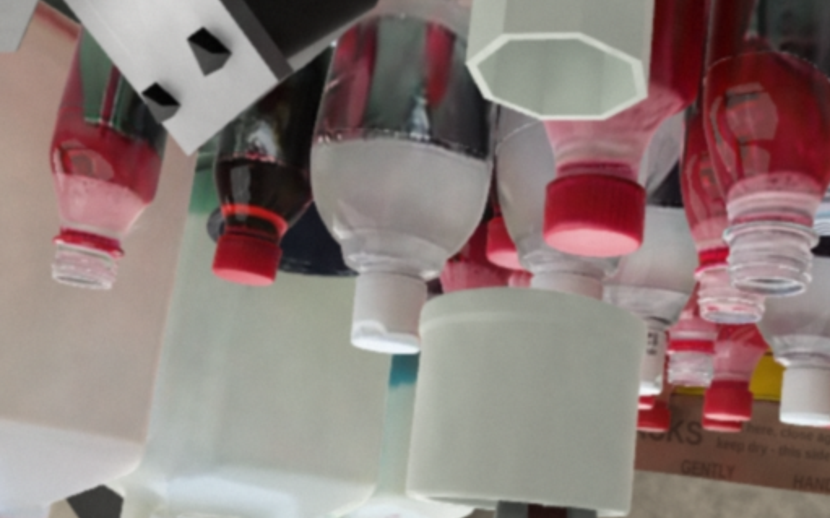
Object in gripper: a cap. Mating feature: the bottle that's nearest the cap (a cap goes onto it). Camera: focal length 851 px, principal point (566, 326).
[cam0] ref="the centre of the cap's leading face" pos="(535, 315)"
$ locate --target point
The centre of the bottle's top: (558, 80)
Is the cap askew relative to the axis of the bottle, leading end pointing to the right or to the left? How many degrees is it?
0°
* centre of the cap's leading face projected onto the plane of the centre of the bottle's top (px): (556, 101)
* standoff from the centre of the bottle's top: 32 mm
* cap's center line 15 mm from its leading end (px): (525, 423)
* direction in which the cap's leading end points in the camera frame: [0.08, -0.96, 0.26]
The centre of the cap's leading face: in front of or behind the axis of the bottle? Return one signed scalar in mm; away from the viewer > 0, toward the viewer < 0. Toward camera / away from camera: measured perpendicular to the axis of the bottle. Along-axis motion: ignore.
6
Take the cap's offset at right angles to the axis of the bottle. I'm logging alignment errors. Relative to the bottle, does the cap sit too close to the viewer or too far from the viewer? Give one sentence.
It sits too far from the viewer.
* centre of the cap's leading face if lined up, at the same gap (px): (536, 305)
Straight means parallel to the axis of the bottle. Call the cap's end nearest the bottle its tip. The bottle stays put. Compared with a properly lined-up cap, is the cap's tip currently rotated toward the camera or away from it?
The tip is rotated 3° away from the camera.
